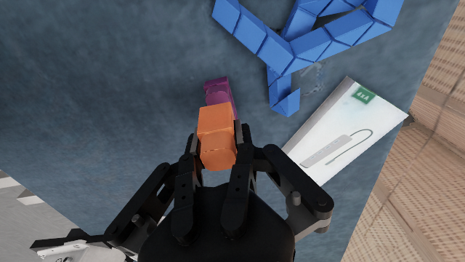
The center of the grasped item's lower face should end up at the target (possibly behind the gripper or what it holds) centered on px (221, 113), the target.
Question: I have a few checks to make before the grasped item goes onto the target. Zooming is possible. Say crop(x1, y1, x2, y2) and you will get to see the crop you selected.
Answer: crop(150, 30, 300, 180)
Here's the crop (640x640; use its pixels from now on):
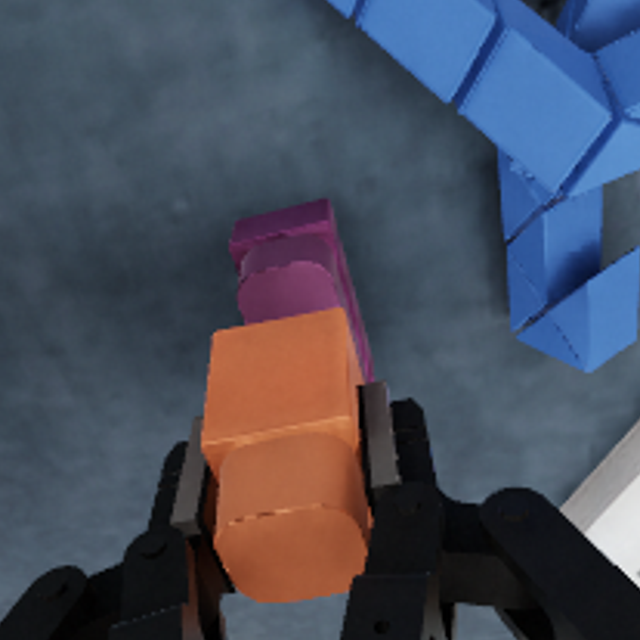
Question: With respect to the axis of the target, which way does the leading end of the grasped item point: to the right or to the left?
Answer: Left
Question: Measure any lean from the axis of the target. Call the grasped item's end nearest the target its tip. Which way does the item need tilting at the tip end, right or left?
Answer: Right
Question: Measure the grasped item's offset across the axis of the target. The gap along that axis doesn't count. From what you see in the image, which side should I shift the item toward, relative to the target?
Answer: The left
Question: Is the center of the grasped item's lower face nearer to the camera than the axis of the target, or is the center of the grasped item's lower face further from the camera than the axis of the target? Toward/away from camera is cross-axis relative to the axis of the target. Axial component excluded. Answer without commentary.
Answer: Nearer
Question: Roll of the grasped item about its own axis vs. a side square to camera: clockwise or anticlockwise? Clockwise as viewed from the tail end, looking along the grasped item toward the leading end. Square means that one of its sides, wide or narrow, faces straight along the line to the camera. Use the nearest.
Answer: Anticlockwise
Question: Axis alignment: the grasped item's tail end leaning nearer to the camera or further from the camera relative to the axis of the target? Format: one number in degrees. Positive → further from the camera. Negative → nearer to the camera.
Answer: 7
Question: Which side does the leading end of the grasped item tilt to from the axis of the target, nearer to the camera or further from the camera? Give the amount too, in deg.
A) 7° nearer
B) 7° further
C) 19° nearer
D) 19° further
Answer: A
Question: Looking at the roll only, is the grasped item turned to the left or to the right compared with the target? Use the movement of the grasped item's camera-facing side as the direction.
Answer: Right
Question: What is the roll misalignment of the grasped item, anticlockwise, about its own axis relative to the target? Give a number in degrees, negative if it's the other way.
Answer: -2
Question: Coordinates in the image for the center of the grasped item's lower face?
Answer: [310, 417]
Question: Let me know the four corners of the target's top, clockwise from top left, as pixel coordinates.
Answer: [226, 278], [327, 253], [375, 426], [288, 445]
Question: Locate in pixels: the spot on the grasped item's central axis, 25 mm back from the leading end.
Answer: [312, 490]
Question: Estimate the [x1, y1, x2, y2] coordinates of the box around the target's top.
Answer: [226, 253, 375, 445]
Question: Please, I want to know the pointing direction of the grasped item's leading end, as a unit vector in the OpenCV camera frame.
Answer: [-0.06, -0.69, 0.72]
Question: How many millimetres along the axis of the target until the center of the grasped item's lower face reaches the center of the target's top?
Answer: 38 mm
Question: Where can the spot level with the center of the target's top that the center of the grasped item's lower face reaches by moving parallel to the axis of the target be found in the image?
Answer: [312, 341]
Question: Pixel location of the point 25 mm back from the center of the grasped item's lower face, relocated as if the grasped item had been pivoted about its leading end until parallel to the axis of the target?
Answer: [309, 480]
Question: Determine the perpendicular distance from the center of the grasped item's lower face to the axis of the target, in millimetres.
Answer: 6
